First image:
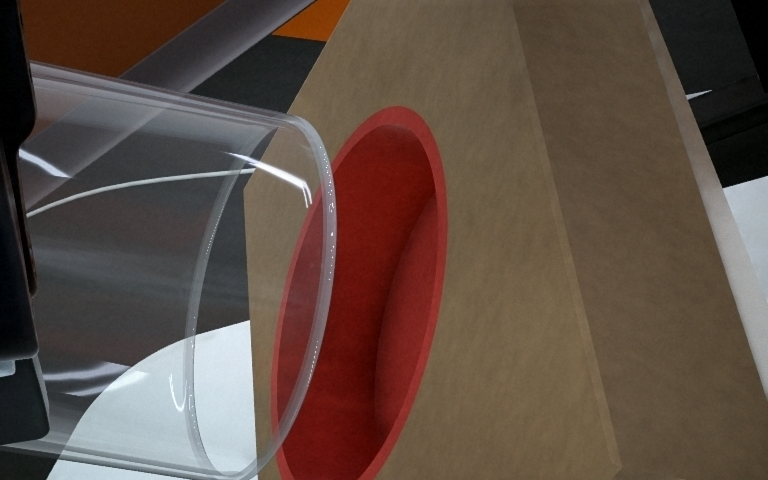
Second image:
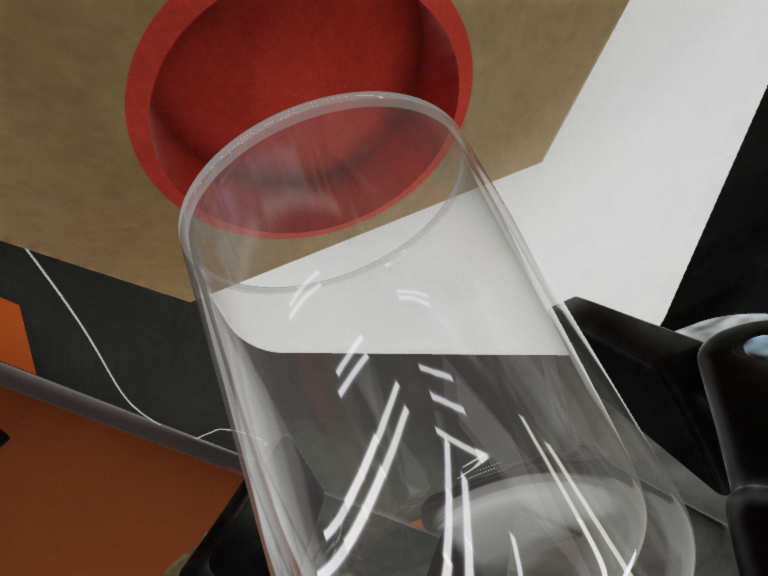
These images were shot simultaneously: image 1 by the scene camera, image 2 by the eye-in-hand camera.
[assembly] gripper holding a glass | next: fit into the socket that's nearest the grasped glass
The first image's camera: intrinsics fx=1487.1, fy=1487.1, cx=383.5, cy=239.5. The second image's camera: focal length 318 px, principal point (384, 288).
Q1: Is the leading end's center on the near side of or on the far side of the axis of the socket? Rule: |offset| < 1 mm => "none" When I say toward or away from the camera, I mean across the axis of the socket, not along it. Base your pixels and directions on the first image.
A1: far side
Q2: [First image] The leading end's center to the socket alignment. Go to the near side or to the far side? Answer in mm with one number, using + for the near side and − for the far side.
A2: 8.4
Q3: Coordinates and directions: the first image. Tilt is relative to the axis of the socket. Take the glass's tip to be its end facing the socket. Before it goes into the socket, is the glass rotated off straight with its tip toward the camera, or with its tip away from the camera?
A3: It's rotated with its tip away from the camera.
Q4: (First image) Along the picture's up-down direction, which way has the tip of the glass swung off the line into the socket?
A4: Upward
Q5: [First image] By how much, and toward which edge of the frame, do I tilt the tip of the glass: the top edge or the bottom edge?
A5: 2° toward the bottom edge
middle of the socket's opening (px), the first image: (349, 307)
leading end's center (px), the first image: (258, 298)
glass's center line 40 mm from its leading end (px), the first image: (80, 266)
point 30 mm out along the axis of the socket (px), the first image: (220, 279)
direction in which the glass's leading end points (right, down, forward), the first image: [0.89, 0.18, 0.42]
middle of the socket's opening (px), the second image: (325, 151)
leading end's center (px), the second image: (338, 220)
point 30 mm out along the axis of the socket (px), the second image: (358, 238)
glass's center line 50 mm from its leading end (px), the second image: (408, 382)
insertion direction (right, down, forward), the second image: [-0.35, -0.89, 0.30]
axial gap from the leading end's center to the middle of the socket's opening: 18.1 mm
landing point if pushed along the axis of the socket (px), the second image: (321, 173)
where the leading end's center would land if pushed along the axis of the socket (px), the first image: (333, 314)
